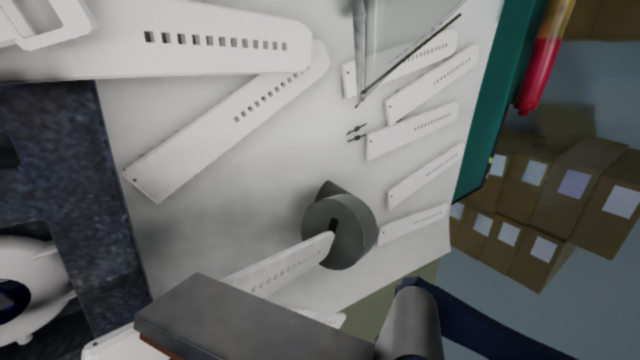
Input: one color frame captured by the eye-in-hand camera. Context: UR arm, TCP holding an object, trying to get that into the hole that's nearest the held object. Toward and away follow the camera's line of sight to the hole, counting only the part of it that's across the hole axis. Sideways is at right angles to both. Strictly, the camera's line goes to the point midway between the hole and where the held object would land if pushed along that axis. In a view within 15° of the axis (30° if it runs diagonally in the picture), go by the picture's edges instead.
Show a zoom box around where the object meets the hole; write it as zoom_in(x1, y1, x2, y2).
zoom_in(220, 190, 350, 320)
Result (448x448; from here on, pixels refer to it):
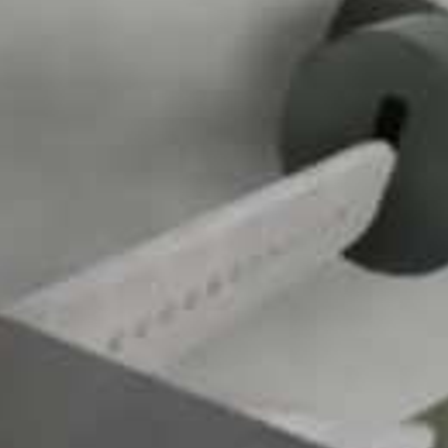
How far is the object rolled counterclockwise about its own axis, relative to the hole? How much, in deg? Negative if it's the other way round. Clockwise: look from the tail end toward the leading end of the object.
-3
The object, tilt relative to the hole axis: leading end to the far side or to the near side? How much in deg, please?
1° to the near side
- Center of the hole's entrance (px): [379, 154]
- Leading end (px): [382, 180]
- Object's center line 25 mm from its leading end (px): [303, 225]
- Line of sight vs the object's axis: 34°
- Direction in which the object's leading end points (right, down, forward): [0.52, -0.09, 0.85]
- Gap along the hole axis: 1 mm
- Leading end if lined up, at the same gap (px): [377, 155]
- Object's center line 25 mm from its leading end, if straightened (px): [305, 226]
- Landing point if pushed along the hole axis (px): [385, 179]
